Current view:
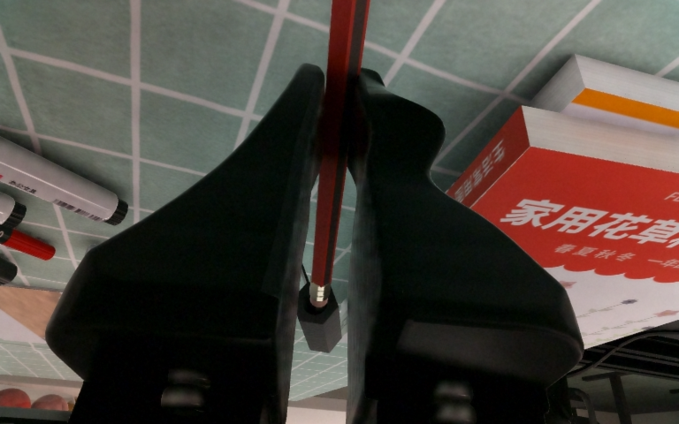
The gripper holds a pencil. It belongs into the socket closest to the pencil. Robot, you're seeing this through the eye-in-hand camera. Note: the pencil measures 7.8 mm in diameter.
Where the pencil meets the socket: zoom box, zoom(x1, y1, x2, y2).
zoom(260, 240, 360, 340)
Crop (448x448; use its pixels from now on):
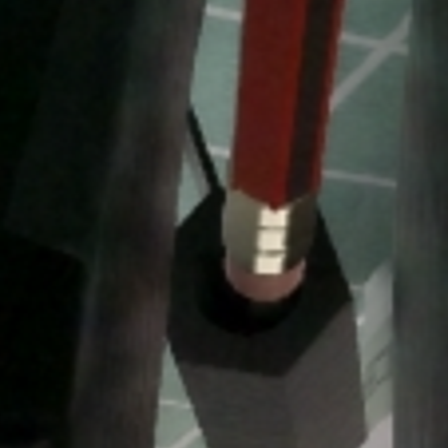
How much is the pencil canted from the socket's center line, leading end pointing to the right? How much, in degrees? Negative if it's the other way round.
-9
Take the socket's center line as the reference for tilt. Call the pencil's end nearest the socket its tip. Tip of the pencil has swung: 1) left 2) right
1
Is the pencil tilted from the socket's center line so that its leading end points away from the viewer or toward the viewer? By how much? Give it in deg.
Toward, 8°
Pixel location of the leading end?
(263, 270)
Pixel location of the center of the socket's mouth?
(247, 279)
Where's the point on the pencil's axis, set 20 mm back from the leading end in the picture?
(276, 150)
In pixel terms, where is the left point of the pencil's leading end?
(225, 277)
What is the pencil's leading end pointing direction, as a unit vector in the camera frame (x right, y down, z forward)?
[-0.09, 0.63, 0.77]
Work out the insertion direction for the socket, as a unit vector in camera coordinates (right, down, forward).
[0.03, 0.49, 0.87]
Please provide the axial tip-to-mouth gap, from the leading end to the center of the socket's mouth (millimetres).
2.4 mm
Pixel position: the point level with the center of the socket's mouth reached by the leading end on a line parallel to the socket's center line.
(265, 279)
